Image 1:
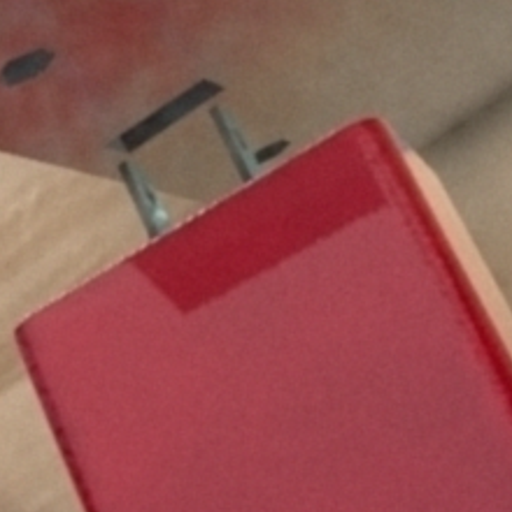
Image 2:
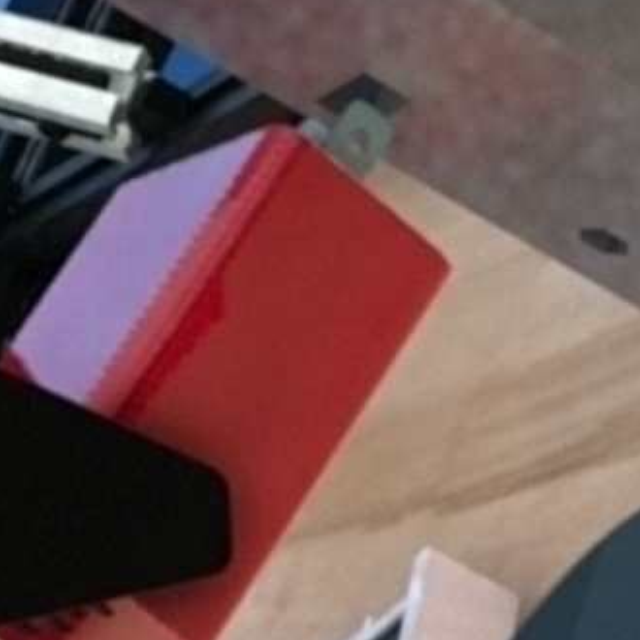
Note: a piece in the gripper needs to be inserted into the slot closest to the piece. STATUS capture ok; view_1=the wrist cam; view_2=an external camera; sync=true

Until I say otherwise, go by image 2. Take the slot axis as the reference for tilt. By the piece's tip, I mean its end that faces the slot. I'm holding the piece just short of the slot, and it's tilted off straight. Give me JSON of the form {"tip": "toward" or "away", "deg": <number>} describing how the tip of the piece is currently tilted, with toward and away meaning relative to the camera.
{"tip": "away", "deg": 2}
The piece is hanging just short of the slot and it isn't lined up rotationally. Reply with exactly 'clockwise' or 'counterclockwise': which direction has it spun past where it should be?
clockwise
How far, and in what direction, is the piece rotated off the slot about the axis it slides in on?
4 degrees clockwise
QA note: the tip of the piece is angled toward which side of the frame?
Right
